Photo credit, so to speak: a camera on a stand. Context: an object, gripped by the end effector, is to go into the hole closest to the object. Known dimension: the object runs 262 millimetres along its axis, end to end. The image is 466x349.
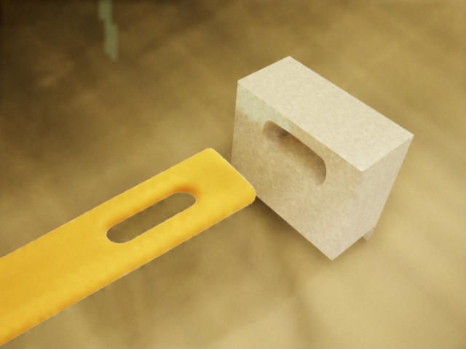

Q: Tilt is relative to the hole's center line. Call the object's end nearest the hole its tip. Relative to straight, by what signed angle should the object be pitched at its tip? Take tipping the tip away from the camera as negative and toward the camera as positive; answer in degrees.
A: -3°

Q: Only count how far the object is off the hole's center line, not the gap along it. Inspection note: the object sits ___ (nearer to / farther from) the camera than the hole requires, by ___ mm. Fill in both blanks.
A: Nearer to, 6.7 mm

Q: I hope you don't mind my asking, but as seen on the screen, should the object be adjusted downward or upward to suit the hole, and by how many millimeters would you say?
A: Downward, 4.2 mm

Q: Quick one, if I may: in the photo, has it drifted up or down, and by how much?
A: Up, 4.2 mm

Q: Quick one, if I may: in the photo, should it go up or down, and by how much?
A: Down, 4.2 mm

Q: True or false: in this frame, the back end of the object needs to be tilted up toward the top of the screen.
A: False
